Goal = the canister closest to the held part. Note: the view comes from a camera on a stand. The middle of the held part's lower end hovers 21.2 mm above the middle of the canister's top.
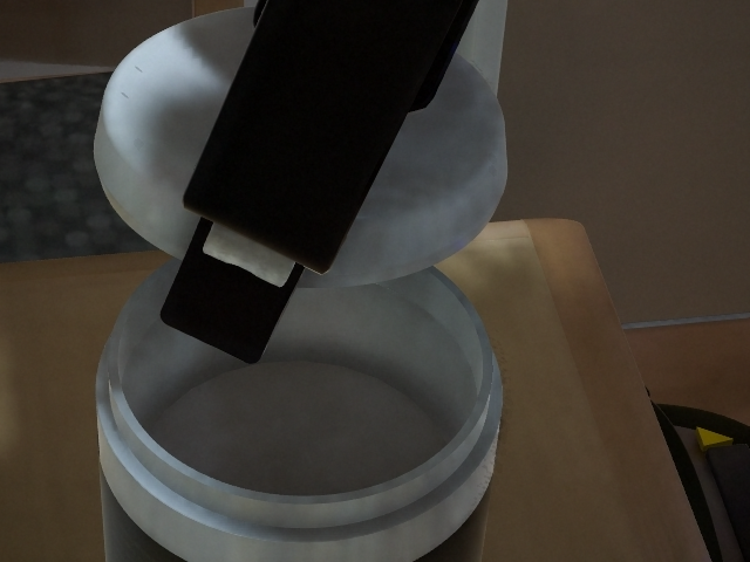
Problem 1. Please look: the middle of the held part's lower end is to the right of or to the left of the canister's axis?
left
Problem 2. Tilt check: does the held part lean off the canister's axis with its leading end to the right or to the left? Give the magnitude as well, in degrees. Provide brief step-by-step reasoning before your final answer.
Leading end at [301, 163]
10 mm back along its center line: [304, 123]
If it were straight, that would be at [302, 125]
The difference has a component of 1.7 px to the right
At about 4.91 px/mm, that's 1.7 / 4.91 = 0.3 mm
Its back end leans asin(0.3 / 10) = 2° that way, so its leading end points to the left
Final answer: 2 degrees left
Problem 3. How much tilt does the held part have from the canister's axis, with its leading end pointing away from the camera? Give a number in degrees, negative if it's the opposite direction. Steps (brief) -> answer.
Leading end at [301, 163]
10 mm back along its center line: [304, 123]
If it were straight, that would be at [302, 125]
The difference has a component of 3.0 px further from the camera
At about 3.06 px/mm, that's 3.0 / 3.06 = 1.0 mm
Its back end leans asin(1.0 / 10) = 6° that way, so its leading end points nearer to the camera
Final answer: -6
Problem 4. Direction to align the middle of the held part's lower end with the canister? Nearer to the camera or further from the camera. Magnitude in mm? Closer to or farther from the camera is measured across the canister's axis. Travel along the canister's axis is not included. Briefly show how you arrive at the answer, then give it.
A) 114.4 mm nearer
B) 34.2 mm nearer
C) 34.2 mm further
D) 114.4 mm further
Leading end at [301, 163], canister at [301, 353]
Gap along the axis ≈ 21.2 mm
Pushed straight on, it lands at [299, 239]
Its miss has a component of 113.3 px further from the camera
Scale that way ≈ 3.31 px/mm
Offset = 113.3 / 3.31 = 34.2 mm
Final answer: B
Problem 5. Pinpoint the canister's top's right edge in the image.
[495, 358]
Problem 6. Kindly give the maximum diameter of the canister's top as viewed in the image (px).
384
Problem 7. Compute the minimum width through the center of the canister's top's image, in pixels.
276
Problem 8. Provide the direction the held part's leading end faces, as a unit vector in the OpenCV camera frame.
[-0.08, 0.79, 0.61]
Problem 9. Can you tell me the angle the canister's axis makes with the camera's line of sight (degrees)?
45
